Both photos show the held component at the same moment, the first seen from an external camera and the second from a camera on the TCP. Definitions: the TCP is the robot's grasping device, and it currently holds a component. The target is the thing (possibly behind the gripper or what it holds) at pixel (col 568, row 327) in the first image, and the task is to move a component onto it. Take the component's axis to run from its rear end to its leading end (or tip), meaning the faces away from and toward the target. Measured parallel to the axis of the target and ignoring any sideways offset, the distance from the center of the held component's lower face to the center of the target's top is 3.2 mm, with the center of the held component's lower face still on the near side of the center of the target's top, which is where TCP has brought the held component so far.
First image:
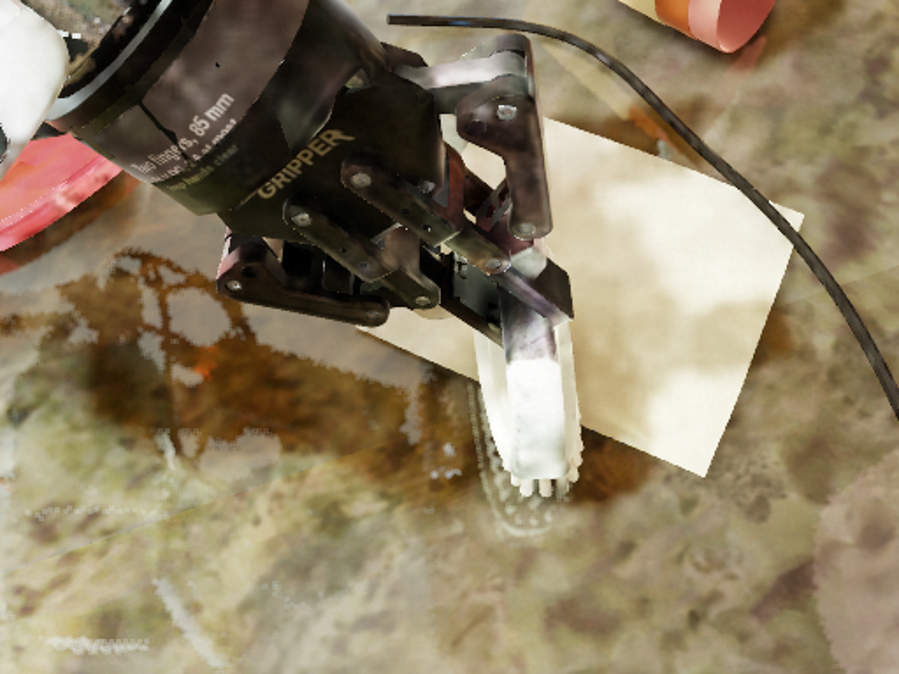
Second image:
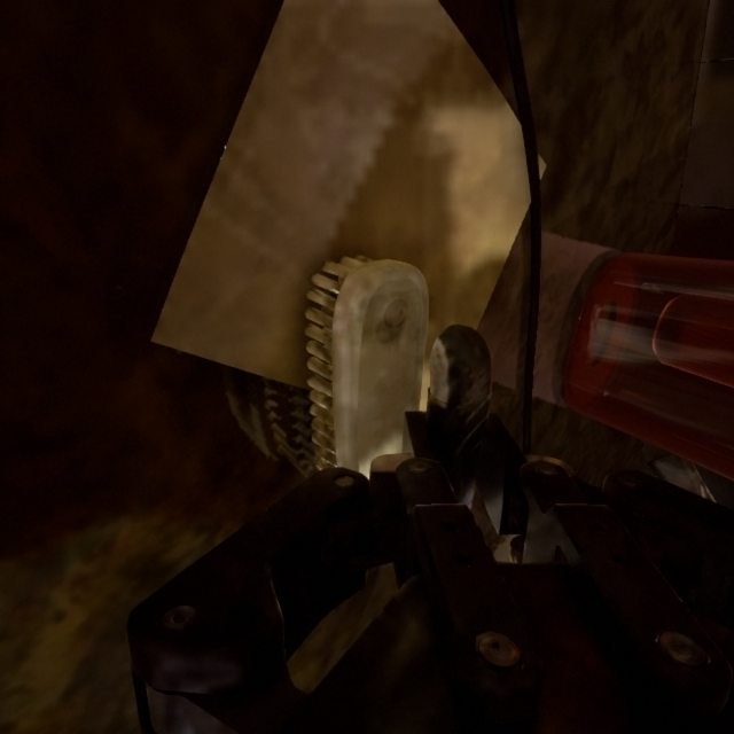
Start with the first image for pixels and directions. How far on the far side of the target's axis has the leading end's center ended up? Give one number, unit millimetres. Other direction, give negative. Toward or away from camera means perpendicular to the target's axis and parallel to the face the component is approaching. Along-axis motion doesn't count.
-30.5
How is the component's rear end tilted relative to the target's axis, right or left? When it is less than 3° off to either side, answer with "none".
none
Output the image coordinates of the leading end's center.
(529, 380)
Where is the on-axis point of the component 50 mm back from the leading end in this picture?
(534, 314)
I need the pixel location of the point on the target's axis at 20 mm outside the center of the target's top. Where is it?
(572, 301)
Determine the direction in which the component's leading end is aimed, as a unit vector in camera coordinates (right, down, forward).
[0.03, 0.53, 0.85]
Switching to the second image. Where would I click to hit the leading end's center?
(345, 384)
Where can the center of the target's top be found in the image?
(377, 309)
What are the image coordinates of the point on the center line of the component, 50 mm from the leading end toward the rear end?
(439, 434)
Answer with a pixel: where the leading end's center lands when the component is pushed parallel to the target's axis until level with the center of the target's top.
(340, 381)
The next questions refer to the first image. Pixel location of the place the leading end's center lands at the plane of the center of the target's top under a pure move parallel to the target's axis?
(528, 384)
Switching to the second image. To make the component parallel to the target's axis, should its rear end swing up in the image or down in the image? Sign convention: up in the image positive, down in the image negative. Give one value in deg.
0
